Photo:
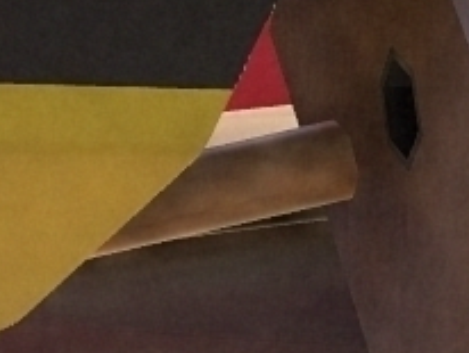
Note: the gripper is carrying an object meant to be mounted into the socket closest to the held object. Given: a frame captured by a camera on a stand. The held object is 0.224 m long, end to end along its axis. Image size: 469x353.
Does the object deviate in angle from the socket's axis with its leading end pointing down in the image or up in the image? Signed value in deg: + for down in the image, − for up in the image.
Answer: -6
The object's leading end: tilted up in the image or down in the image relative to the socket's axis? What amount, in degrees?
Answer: up, 6 deg
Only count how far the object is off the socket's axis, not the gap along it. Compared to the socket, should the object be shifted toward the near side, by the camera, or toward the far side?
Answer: Toward the near side, 4.4 mm.
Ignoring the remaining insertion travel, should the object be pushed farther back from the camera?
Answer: No.
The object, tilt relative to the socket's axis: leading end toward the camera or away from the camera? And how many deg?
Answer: away, 2 deg
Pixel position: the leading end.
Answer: (343, 159)
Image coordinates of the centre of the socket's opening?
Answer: (400, 108)
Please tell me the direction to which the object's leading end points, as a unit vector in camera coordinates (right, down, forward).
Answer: [0.90, -0.27, 0.35]
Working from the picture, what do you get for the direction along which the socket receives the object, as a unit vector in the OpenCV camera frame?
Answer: [0.93, -0.17, 0.34]
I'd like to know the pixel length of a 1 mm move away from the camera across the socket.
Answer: 3.5
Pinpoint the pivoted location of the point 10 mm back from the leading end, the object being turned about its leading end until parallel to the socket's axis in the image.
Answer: (244, 170)
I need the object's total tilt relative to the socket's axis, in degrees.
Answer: 6 deg
